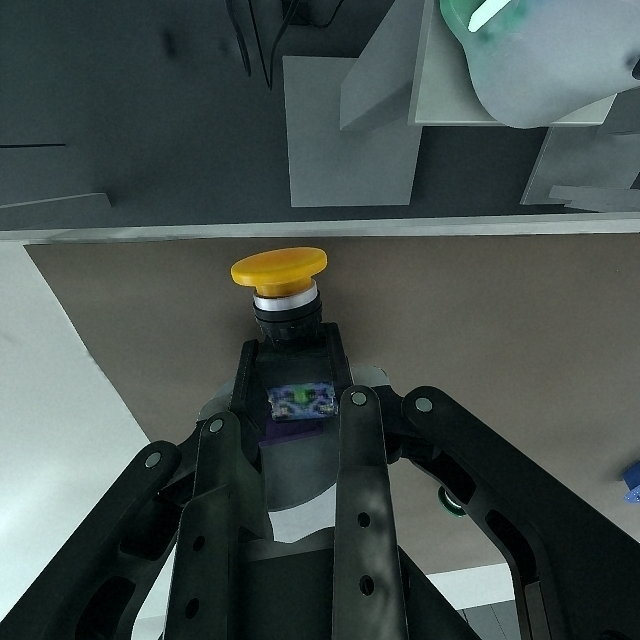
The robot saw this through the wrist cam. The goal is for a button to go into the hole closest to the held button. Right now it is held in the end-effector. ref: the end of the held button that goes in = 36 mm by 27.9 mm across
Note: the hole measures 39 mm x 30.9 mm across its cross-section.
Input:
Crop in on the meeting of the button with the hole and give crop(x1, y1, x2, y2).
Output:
crop(200, 240, 470, 510)
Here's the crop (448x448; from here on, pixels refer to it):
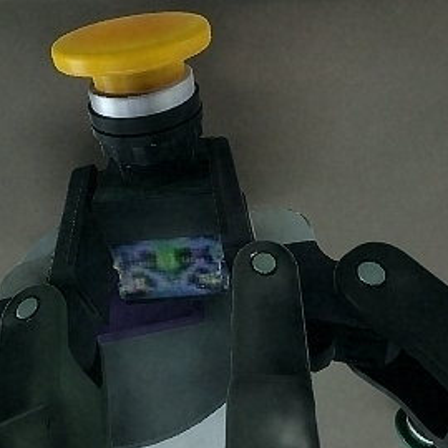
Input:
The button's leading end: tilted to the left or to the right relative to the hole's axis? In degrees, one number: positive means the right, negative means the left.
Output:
1
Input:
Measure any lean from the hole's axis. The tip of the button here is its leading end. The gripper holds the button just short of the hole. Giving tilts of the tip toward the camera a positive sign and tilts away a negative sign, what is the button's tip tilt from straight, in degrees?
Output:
+5°
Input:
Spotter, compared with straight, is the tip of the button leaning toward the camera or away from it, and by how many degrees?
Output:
Toward the camera, 5°
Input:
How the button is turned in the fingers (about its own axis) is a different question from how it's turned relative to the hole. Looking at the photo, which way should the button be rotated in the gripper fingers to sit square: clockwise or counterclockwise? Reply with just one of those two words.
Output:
counterclockwise
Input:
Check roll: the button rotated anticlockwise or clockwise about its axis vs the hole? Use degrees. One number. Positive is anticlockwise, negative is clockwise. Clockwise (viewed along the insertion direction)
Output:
-10
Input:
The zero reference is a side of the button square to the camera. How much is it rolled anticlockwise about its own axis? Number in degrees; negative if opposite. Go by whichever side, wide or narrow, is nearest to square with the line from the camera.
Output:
-12
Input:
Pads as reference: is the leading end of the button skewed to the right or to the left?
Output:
left
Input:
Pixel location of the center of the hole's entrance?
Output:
x=134, y=284
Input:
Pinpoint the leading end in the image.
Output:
x=179, y=266
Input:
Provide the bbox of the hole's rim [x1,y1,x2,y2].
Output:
[70, 239, 199, 340]
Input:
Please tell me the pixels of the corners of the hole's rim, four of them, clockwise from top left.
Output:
x=79, y=259, x=185, y=239, x=199, y=314, x=70, y=340
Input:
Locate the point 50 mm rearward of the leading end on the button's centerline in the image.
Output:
x=151, y=130
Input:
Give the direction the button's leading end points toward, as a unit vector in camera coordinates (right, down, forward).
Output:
[0.13, 0.88, 0.46]
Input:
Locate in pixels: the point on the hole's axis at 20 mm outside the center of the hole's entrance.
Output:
x=122, y=243
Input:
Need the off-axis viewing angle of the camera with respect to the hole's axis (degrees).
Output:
39°
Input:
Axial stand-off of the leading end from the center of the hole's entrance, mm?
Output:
6.9 mm
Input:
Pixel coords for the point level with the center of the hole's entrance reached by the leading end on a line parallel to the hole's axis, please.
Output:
x=181, y=279
